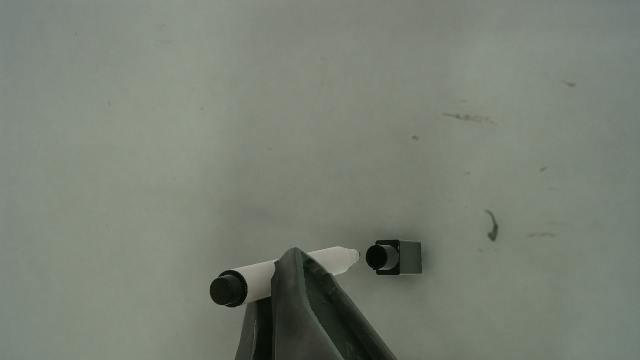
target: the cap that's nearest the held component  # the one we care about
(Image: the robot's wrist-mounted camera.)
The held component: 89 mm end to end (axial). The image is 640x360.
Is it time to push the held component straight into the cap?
Not yet. Swing the held component's rear end 6° up in the image and 5° away from the camera, pivoting on its leading end. Shift the held component 0.003 m toward the camera. Then guide it straight in.
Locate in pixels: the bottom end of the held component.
[358, 254]
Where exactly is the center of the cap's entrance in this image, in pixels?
[376, 257]
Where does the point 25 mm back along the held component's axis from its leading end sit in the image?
[330, 261]
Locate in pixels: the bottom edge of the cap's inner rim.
[376, 267]
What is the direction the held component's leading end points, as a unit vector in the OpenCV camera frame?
[0.43, 0.01, 0.90]
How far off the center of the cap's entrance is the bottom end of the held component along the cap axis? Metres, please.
0.009 m
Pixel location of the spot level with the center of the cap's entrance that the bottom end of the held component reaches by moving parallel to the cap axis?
[369, 254]
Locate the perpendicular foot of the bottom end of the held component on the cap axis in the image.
[365, 256]
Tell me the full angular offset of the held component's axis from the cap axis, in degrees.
8
